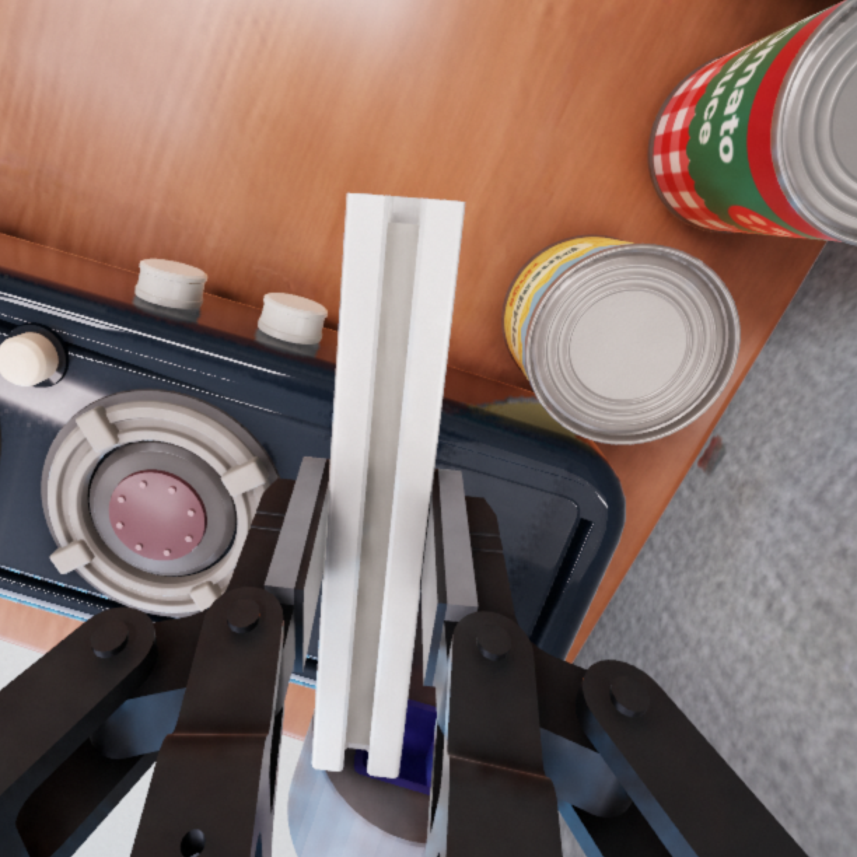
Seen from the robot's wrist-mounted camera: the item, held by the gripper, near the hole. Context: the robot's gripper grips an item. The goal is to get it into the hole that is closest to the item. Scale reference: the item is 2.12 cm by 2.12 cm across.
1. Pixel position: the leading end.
(358, 733)
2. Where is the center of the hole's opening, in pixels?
(405, 739)
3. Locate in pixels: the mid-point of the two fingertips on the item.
(377, 516)
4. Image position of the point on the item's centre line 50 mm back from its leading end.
(373, 565)
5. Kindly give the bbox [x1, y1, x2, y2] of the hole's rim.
[362, 693, 447, 792]
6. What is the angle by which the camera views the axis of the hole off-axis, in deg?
44 deg
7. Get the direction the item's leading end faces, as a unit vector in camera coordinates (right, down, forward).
[-0.07, 0.96, 0.27]
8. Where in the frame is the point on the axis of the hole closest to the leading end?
(410, 725)
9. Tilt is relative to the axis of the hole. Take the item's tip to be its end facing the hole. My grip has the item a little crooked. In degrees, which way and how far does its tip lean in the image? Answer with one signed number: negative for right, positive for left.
-11°
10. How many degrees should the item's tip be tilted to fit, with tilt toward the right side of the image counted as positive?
-11°
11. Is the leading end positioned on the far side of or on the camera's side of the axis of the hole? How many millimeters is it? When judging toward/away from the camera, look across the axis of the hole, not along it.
Camera's side, 10.1 mm
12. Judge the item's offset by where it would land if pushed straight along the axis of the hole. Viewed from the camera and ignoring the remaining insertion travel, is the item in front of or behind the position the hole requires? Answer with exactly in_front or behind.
in_front
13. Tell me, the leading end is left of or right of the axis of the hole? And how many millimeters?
Left, 11.9 mm
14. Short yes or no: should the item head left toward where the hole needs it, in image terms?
No
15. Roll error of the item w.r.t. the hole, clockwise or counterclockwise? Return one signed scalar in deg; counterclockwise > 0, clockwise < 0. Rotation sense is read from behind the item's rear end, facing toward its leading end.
1
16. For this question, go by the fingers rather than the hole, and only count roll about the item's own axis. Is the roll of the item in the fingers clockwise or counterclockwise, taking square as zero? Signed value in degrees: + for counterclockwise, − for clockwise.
0
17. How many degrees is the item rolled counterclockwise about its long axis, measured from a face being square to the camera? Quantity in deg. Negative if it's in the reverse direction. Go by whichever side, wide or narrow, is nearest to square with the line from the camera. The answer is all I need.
0
